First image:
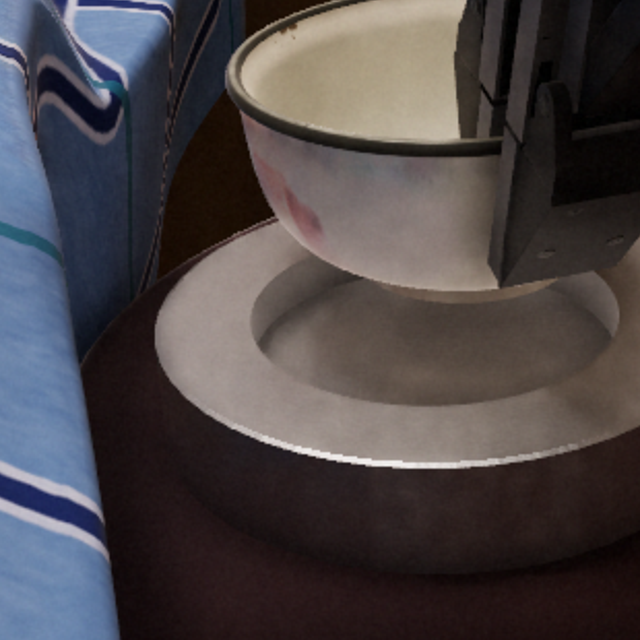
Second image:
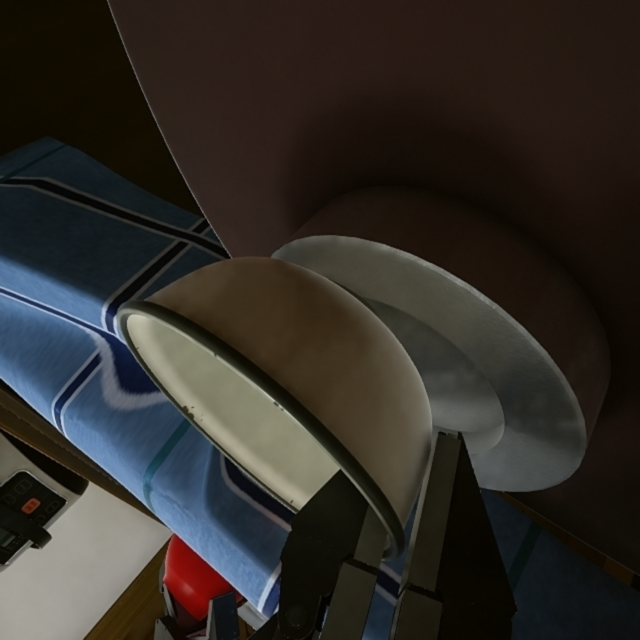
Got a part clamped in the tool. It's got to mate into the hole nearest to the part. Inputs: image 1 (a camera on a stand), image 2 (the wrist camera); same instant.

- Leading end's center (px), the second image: (340, 331)

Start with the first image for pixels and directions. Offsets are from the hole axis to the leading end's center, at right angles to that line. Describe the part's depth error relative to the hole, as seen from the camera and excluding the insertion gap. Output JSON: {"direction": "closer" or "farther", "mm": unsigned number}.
{"direction": "farther", "mm": 25.7}

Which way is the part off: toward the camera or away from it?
Away from the camera, 25.7 mm.

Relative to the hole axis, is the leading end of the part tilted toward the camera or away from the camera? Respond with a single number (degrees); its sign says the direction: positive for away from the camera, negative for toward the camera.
-1

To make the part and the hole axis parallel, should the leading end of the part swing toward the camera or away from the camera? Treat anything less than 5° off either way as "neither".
neither
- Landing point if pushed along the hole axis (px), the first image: (464, 258)

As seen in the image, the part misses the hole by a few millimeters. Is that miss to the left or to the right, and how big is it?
To the right, 7.9 mm

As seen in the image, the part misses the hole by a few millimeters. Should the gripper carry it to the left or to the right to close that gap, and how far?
To the left, 7.9 mm
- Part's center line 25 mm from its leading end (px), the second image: (297, 381)
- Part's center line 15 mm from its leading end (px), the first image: (463, 196)
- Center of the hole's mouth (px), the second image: (391, 380)
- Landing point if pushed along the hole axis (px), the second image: (342, 329)
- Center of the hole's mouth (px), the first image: (431, 310)
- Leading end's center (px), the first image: (464, 253)
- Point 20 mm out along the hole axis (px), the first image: (429, 232)
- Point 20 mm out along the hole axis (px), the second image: (362, 422)
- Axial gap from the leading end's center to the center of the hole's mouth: 1.3 mm
